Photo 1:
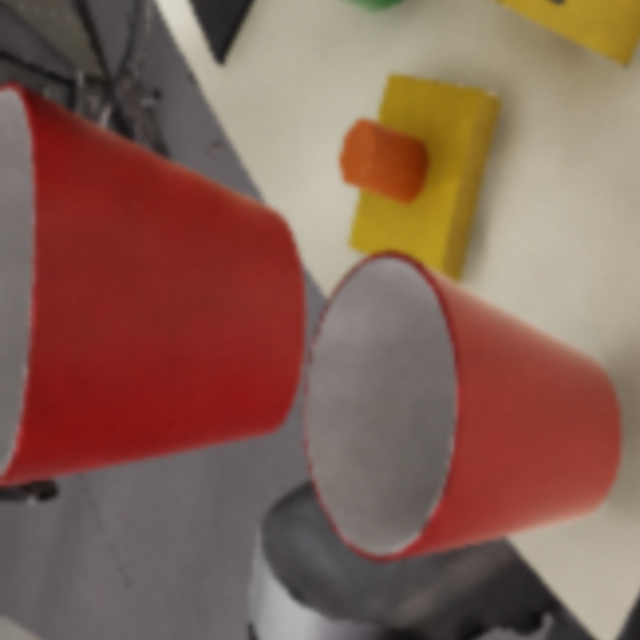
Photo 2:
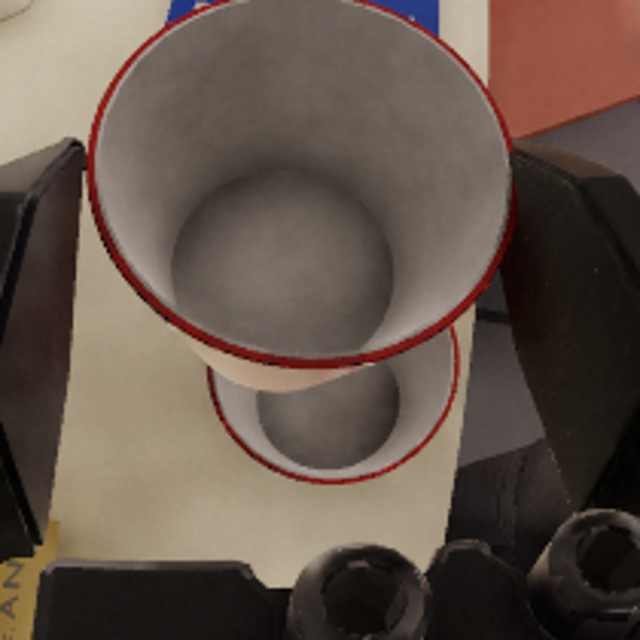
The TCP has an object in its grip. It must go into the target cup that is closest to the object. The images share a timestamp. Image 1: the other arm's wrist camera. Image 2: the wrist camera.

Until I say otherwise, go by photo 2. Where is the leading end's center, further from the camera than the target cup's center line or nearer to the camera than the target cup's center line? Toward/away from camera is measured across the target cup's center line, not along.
Further

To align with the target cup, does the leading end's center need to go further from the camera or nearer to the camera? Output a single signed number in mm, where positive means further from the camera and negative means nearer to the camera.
-3
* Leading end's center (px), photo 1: (261, 320)
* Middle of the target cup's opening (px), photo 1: (375, 404)
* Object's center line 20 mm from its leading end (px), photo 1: (157, 307)
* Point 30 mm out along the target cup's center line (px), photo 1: (239, 378)
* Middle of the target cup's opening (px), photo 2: (333, 358)
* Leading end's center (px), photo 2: (277, 296)
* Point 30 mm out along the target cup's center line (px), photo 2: (339, 309)
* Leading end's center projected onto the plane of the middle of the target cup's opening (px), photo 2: (282, 347)
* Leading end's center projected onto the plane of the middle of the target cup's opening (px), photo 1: (397, 351)

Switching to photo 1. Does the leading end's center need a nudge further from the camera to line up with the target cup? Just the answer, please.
Yes
